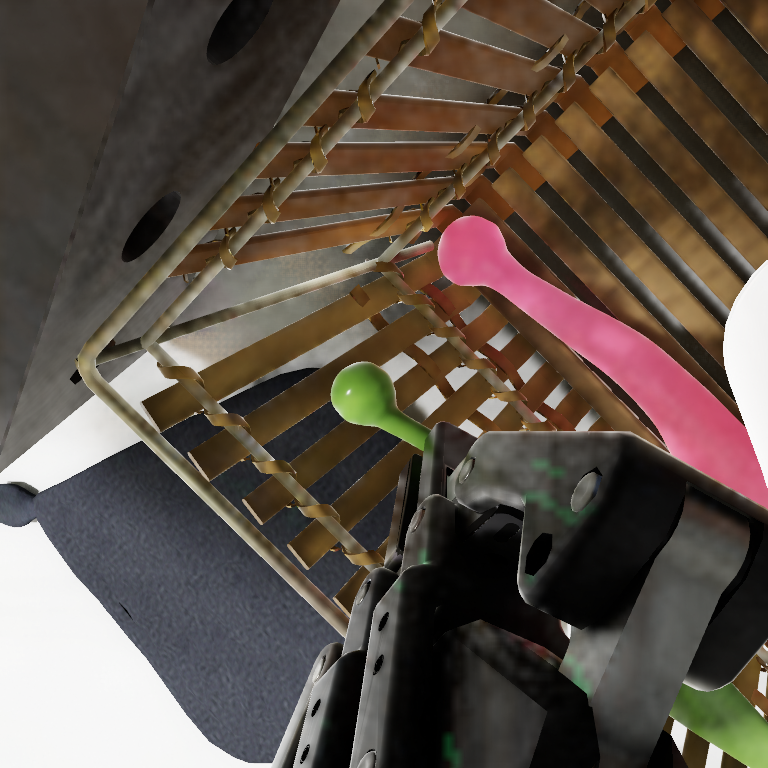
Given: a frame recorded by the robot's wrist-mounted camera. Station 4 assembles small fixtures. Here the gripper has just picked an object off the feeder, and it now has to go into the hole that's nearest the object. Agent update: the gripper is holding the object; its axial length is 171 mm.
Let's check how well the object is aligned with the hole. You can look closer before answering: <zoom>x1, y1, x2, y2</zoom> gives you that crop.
<zoom>40, 60, 440, 460</zoom>
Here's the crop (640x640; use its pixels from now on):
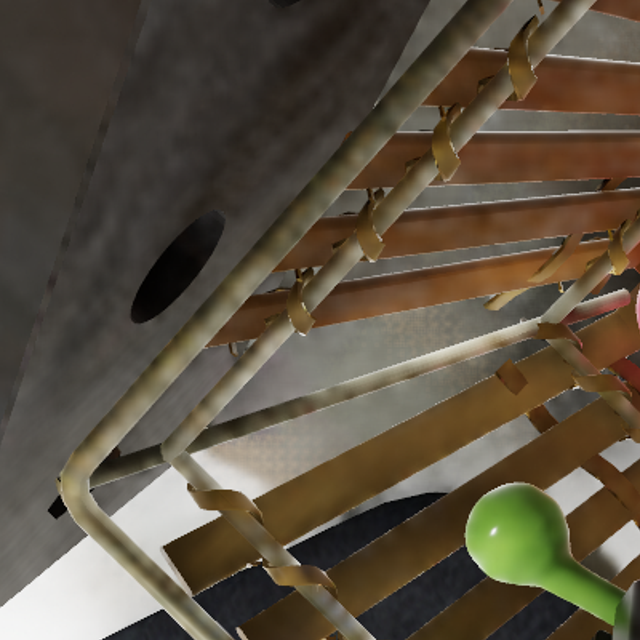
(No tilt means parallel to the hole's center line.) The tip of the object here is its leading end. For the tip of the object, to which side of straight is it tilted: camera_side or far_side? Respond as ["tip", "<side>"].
["tip", "camera_side"]
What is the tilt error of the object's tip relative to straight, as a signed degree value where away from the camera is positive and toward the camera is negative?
-3°
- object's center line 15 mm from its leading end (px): x=553, y=567
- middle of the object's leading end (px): x=479, y=499
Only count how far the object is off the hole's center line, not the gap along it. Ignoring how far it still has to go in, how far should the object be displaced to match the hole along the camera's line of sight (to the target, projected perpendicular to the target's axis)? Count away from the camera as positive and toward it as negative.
-4.6 mm
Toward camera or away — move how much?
4.6 mm toward the camera.
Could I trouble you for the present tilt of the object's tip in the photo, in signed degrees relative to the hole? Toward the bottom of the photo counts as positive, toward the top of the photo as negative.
-2°
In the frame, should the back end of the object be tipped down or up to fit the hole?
up
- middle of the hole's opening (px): x=178, y=267
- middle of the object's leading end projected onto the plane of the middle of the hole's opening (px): x=199, y=258
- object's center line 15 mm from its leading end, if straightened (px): x=555, y=565
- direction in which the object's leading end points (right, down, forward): [-0.73, -0.67, -0.09]
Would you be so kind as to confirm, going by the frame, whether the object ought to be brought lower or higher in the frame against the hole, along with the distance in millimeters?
Lower, 3.0 mm
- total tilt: 3°
